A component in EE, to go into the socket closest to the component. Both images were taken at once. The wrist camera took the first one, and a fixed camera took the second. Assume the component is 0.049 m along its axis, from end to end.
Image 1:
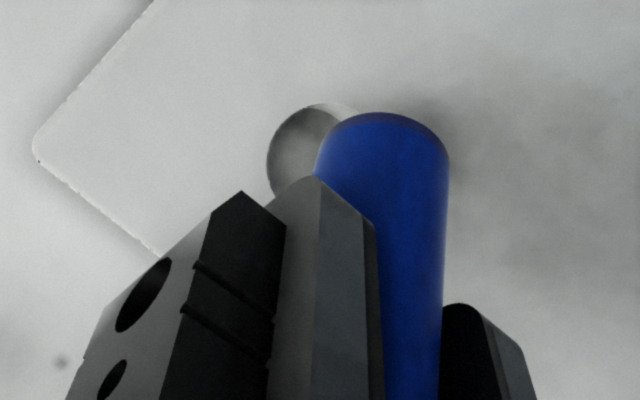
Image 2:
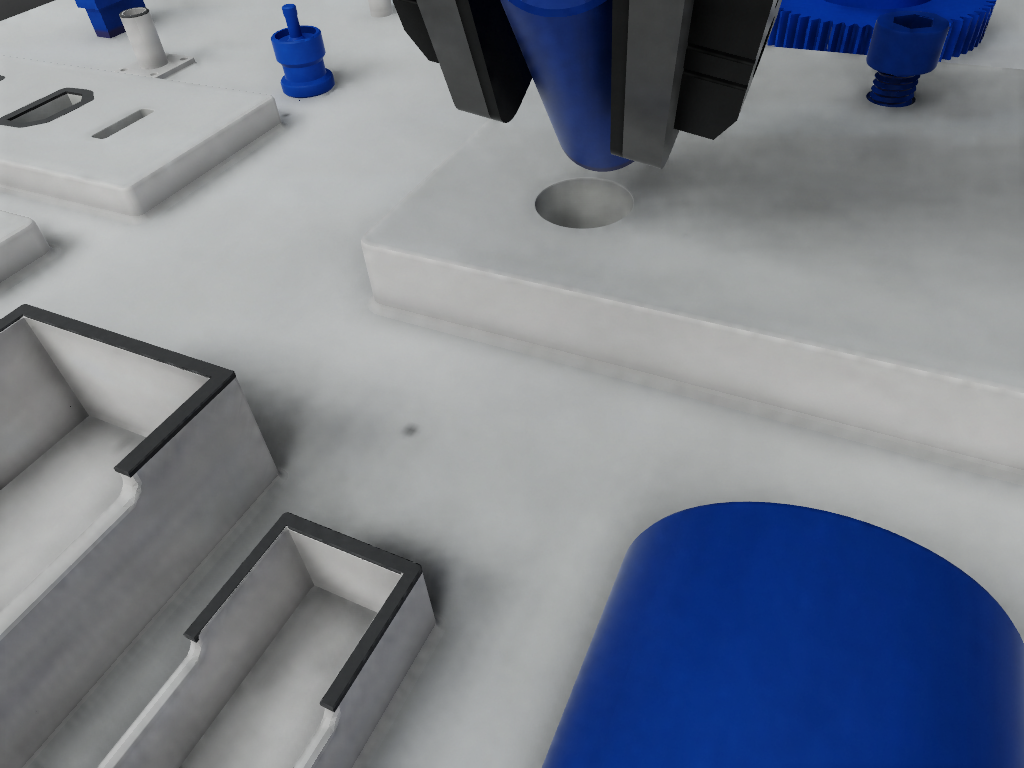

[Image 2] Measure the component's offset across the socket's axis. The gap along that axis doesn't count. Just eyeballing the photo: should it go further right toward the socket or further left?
It should go further left.
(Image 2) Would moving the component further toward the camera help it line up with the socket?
Yes
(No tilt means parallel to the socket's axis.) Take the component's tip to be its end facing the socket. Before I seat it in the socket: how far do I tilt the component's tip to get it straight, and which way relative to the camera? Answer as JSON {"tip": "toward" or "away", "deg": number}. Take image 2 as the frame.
{"tip": "toward", "deg": 44.4}
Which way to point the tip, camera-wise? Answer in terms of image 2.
Toward the camera.
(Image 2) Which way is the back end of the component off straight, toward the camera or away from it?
Toward the camera, by 44.4°.
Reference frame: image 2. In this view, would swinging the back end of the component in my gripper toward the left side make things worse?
Yes
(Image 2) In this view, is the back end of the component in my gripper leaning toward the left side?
Yes
